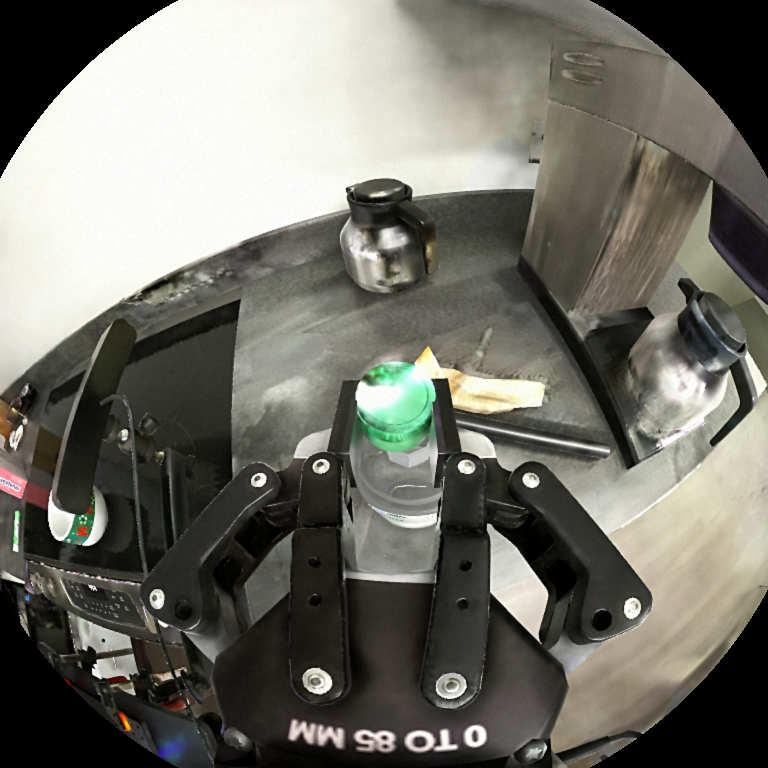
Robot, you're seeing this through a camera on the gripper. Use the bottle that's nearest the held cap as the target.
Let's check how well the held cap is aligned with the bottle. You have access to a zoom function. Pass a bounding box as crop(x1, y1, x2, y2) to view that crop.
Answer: crop(340, 350, 470, 480)
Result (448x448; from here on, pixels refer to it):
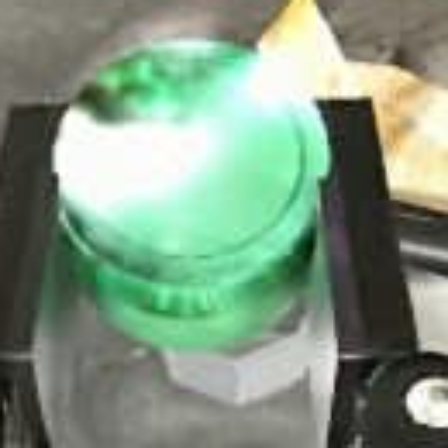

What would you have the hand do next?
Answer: Move the held cap 4.2 mm right and 3.4 mm to the near side. Then push it straight on.
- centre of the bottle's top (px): [233, 275]
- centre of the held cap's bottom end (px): [194, 233]
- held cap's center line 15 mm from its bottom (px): [189, 174]
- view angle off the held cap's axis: 25°
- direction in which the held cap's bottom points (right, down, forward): [0.07, 0.52, 0.85]
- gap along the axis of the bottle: 6.6 mm
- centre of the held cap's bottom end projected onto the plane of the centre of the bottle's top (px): [197, 254]
